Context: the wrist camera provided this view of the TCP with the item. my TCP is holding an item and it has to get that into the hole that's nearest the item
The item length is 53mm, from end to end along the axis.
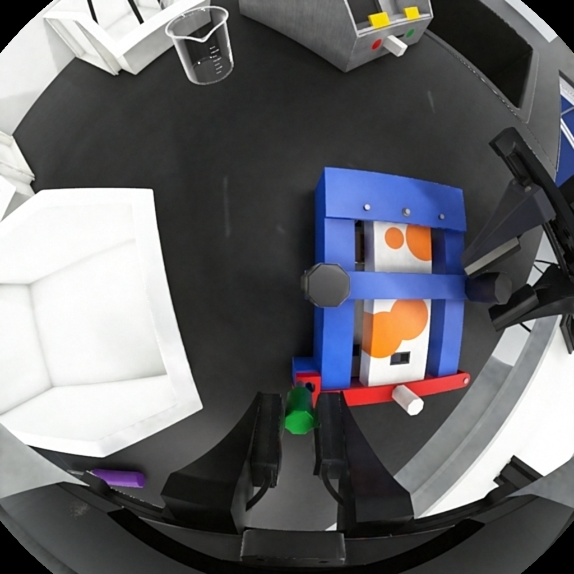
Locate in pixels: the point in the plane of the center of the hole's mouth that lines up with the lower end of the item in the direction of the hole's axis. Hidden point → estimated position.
x=300, y=381

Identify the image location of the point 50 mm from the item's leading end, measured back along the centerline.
x=299, y=419

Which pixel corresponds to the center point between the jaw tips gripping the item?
x=299, y=404

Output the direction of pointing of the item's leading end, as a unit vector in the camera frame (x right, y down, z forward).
[0.06, -0.02, 1.00]

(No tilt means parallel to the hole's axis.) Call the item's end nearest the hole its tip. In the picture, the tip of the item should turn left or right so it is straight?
left

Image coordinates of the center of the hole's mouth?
x=308, y=387

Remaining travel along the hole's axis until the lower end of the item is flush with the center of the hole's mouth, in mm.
1 mm

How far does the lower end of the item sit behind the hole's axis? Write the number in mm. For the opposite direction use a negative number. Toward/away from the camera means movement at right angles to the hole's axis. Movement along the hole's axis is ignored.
-6

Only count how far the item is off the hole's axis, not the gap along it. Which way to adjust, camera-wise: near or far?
Far.

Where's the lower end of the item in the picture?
x=300, y=381

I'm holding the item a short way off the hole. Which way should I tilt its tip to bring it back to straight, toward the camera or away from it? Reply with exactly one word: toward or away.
toward

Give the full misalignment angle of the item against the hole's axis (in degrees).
6 degrees
